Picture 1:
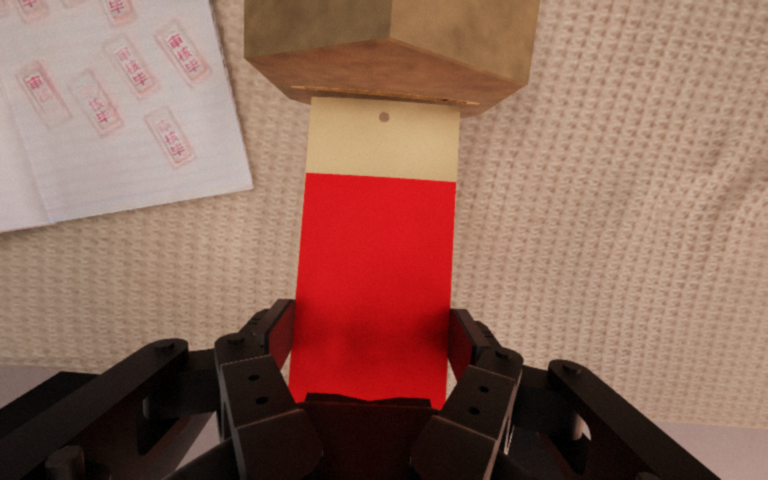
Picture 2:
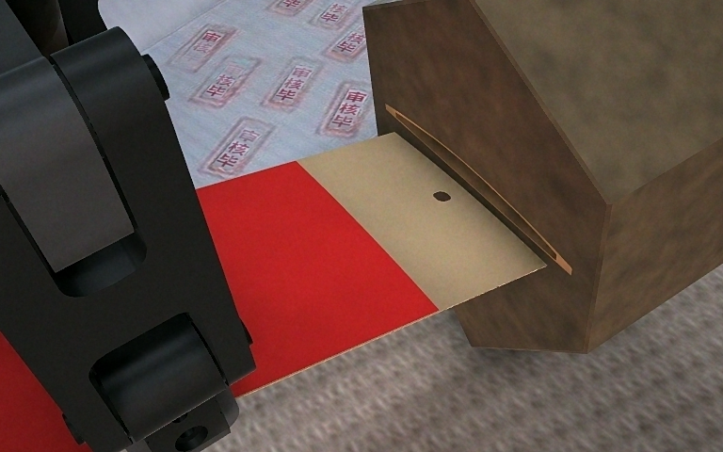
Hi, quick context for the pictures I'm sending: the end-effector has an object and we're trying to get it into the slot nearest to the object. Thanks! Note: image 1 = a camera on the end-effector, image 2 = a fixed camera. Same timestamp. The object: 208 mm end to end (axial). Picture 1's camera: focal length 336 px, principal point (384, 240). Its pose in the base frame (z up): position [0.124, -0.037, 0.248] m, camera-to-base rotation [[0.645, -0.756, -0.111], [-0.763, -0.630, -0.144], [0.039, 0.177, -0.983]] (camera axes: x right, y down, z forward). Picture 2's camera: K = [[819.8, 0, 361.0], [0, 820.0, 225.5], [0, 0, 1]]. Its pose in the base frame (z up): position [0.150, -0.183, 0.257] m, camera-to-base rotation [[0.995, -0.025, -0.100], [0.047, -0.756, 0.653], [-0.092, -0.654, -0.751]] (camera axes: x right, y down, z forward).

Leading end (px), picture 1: (386, 100)
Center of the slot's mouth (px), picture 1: (385, 94)
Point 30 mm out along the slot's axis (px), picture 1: (380, 162)
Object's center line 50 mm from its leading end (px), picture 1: (379, 206)
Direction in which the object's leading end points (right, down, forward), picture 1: [0.06, -1.00, 0.07]
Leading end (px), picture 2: (465, 191)
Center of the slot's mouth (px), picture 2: (468, 174)
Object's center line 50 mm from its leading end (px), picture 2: (316, 243)
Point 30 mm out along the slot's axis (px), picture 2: (380, 222)
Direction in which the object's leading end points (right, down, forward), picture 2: [0.83, -0.29, 0.47]
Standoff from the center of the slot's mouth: 1.6 mm
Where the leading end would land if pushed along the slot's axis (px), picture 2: (469, 188)
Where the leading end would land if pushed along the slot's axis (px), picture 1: (386, 97)
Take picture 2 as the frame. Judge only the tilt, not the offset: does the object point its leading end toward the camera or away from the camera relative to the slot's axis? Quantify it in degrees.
Away, 12°
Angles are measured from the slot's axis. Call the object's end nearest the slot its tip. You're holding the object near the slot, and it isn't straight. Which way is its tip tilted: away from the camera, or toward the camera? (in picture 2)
away
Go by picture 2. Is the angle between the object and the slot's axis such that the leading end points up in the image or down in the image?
Down
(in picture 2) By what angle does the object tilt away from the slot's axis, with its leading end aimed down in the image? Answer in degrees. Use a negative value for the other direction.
8
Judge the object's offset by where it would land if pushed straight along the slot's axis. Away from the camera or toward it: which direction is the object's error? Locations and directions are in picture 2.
Away from the camera.
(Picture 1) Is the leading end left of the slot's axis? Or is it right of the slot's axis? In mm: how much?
Right, 0.5 mm
